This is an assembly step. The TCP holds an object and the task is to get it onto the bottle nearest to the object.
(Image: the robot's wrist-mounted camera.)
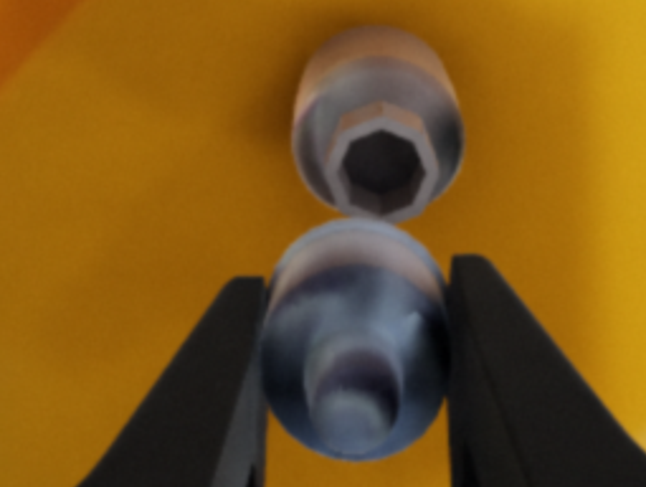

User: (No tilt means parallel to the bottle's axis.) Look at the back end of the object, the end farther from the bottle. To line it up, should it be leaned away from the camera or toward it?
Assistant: Away
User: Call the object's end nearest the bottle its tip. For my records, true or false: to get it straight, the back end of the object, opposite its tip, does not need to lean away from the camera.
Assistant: False
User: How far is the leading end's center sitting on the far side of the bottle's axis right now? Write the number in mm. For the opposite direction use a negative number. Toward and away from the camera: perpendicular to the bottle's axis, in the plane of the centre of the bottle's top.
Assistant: 4
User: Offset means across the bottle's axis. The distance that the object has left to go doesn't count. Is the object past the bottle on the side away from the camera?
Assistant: Yes
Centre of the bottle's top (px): (381, 172)
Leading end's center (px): (359, 311)
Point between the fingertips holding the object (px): (356, 323)
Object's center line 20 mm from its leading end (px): (356, 405)
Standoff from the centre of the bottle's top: 29 mm
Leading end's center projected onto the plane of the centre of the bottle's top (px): (359, 211)
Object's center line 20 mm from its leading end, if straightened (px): (358, 418)
